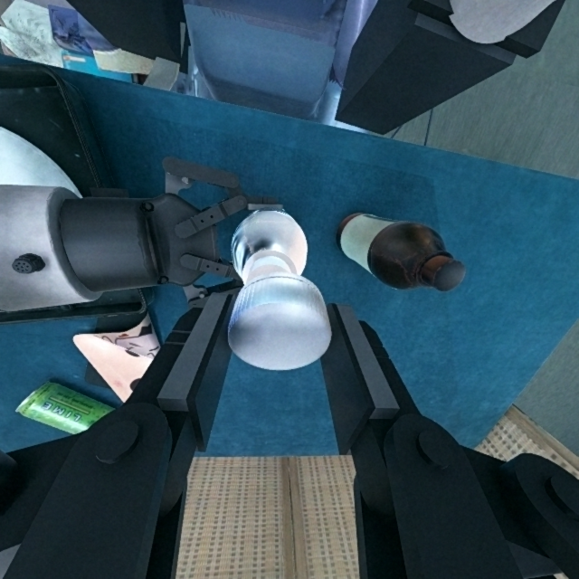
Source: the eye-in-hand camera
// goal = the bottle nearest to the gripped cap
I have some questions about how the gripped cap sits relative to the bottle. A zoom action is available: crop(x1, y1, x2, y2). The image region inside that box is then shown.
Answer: crop(200, 200, 360, 360)
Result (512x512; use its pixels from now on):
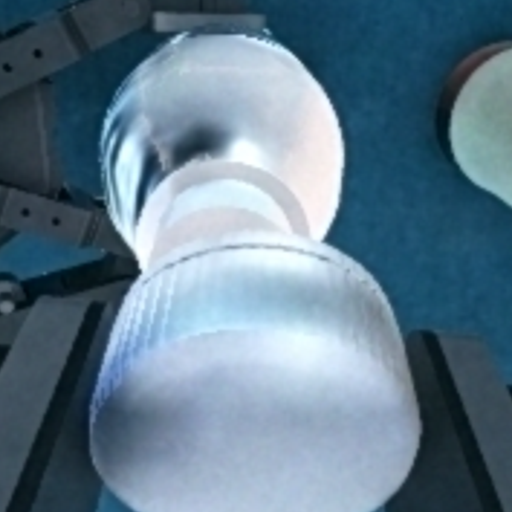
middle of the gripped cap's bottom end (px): (257, 341)
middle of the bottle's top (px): (224, 281)
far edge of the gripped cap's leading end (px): (262, 430)
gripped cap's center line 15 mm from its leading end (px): (255, 445)
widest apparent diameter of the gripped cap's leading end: 277 px
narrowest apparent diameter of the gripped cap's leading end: 202 px
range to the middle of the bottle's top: 11.0 cm
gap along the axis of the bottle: 31 mm
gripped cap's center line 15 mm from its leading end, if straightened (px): (264, 414)
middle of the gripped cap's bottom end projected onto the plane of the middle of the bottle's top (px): (248, 249)

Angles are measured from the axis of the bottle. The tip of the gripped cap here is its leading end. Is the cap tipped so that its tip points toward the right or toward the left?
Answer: Its tip points toward the right.

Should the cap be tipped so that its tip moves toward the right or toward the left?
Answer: Its tip should move toward the left.

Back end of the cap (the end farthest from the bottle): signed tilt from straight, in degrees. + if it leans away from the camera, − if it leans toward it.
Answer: 15°

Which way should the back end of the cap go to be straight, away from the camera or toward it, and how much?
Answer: Toward the camera, 15 degrees.

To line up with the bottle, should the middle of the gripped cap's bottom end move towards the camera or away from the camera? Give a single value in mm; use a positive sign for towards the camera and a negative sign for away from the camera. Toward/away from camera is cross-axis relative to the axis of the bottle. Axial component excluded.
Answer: -5

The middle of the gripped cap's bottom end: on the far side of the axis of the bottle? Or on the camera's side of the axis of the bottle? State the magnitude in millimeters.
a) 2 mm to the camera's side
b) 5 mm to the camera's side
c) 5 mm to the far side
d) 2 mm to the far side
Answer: b
